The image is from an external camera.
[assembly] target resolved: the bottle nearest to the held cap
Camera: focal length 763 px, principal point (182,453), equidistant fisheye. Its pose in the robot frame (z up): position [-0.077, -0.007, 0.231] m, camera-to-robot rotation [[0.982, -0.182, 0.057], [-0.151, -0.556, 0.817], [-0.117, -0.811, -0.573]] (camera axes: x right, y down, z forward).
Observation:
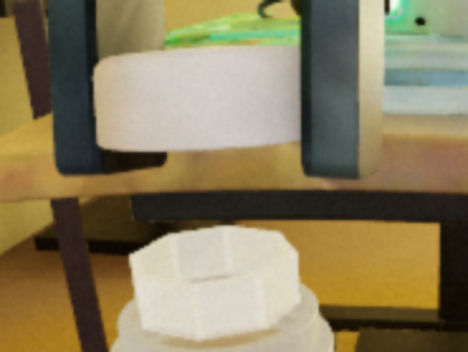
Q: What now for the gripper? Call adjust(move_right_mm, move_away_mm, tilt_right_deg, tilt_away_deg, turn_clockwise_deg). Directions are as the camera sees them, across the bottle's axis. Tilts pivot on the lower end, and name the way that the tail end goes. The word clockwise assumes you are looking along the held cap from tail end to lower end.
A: adjust(-1.6, 0.6, -3, -5, 0)

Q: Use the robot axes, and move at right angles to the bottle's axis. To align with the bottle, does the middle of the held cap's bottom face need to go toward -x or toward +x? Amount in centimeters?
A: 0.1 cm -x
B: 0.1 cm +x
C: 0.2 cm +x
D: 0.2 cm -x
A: D

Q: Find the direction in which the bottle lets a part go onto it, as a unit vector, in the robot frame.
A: [0.00, 0.00, -1.00]

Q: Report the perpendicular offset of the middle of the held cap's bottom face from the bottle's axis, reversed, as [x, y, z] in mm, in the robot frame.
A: [-1.5, 0.9, 0.0]
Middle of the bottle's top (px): (211,253)
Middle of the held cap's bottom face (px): (211,135)
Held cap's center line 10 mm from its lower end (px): (205,56)
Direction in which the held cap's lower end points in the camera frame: [0.07, 0.86, 0.51]
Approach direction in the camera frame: [0.12, 0.81, 0.57]
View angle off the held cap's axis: 83 deg

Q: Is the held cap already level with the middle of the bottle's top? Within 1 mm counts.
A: No
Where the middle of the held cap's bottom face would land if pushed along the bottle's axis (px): (223,253)
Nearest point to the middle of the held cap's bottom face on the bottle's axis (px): (198,135)
